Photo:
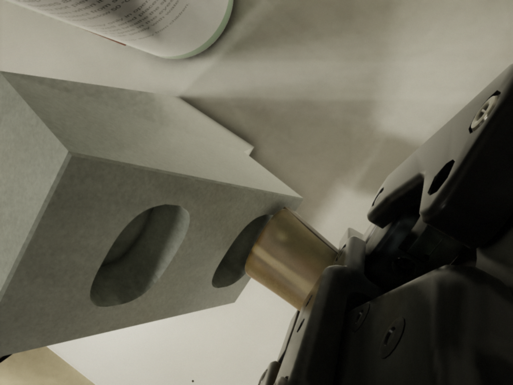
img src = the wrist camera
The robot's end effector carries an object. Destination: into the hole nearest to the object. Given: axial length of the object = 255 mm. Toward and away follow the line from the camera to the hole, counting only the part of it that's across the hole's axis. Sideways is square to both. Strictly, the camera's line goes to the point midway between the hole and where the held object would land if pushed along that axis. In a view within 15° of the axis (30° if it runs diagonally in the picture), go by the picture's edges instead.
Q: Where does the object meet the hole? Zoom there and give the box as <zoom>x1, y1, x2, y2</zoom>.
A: <zoom>170, 140, 350, 320</zoom>
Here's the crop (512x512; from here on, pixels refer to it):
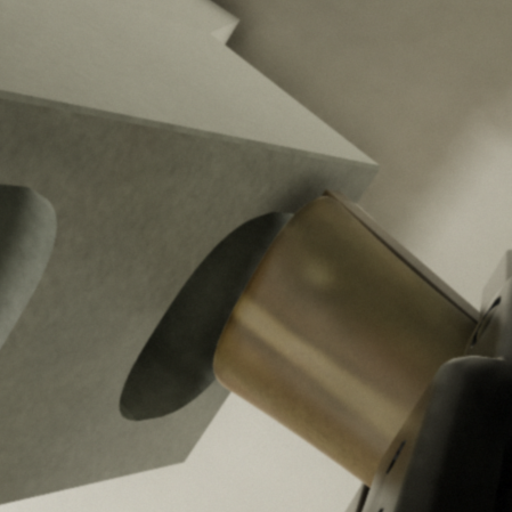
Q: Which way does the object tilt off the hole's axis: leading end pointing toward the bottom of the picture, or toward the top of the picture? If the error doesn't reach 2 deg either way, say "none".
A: Down
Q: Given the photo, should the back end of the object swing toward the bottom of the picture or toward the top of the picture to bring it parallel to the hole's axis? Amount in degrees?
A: 3.5 deg down
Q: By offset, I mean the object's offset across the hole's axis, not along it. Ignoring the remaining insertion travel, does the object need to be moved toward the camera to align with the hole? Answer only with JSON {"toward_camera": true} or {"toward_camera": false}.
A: {"toward_camera": true}
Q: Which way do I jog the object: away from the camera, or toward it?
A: toward
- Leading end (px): [277, 284]
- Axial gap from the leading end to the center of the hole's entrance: 3 mm
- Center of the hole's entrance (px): [214, 318]
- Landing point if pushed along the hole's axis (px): [262, 270]
